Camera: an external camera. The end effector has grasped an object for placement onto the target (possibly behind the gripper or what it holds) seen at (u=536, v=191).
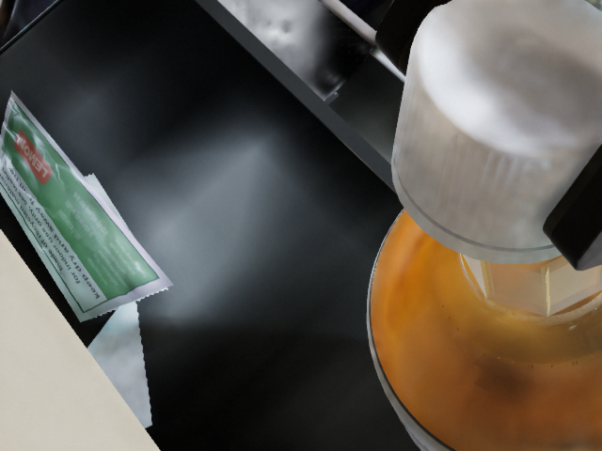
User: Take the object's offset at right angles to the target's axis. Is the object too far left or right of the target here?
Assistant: left
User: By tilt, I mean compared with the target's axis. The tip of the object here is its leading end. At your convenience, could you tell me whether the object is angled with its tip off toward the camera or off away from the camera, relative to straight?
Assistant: Toward
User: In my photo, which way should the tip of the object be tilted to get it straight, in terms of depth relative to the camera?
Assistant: Away from the camera
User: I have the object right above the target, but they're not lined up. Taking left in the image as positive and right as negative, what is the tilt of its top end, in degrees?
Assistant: -13°
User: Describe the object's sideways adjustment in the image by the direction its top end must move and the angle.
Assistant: Left, 13°
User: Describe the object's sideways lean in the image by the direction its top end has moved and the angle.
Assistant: Right, 13°
